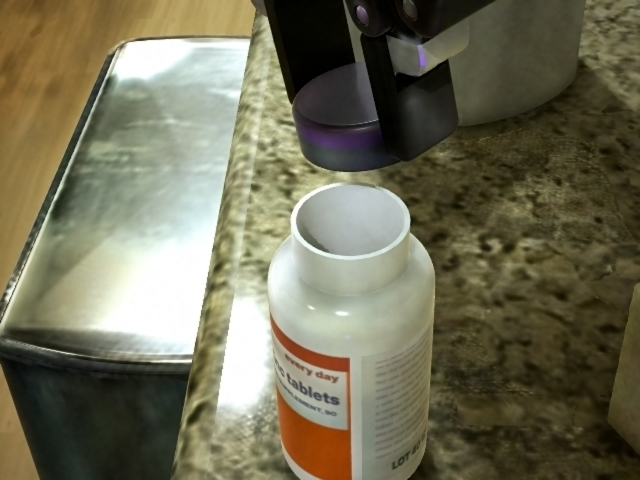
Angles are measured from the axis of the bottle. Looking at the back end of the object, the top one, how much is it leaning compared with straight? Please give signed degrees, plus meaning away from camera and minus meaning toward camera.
+6°

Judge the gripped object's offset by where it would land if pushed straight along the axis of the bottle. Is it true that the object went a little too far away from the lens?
Yes

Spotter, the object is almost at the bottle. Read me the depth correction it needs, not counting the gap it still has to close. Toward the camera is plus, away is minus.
+13.5 mm

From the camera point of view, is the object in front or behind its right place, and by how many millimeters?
Behind, 13.5 mm

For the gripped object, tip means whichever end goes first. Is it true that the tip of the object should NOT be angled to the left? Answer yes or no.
no

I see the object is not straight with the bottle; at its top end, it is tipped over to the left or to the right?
It is tipped to the left.

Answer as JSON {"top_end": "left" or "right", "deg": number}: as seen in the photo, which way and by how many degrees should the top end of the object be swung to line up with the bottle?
{"top_end": "right", "deg": 10}

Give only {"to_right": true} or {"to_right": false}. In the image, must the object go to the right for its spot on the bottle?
{"to_right": false}
